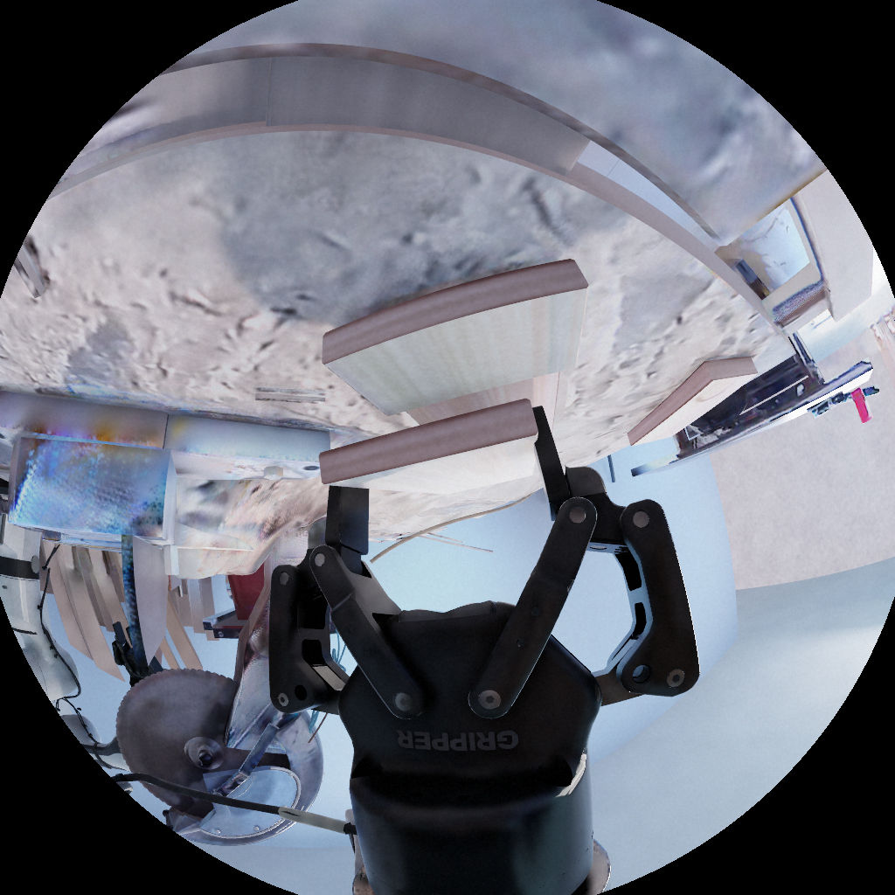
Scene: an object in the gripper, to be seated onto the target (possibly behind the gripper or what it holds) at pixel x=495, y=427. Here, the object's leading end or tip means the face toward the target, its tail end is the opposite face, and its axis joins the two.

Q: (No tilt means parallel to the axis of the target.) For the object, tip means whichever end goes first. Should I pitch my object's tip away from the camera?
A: Yes.

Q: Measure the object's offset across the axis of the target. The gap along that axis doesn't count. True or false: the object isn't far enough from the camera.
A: True

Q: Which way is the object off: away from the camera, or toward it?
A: toward

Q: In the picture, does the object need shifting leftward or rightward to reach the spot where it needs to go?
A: It needs shifting rightward.
